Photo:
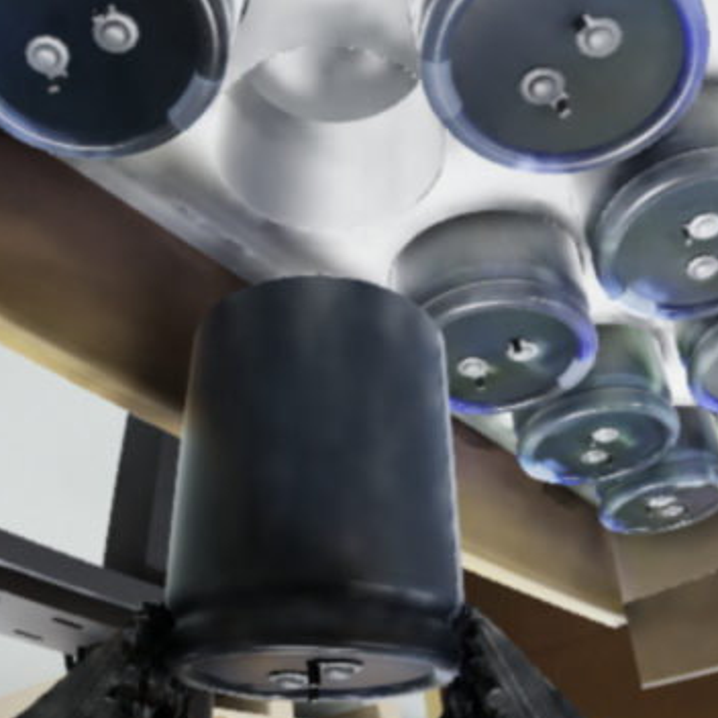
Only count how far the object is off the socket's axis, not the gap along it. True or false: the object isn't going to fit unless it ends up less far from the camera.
True
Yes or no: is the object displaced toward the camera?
No
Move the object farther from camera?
No
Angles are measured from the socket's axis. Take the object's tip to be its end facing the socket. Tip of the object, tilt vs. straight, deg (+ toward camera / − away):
2°
